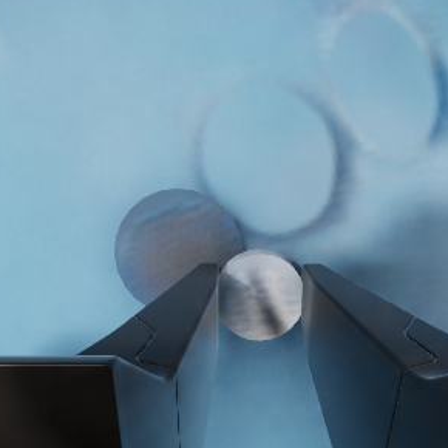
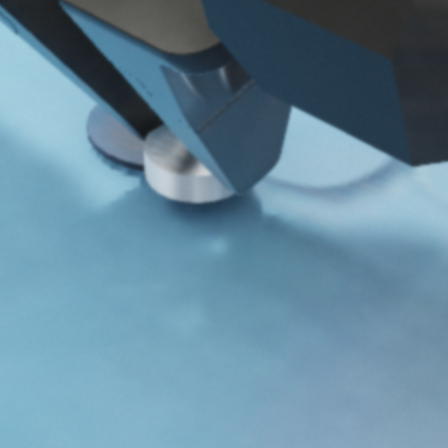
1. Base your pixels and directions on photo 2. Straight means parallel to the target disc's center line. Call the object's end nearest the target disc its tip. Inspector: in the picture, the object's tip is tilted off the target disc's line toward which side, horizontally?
Right
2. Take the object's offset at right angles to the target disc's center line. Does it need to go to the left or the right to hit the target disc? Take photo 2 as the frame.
left
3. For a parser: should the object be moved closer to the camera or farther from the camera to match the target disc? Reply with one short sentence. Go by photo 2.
It should be moved farther from the camera.
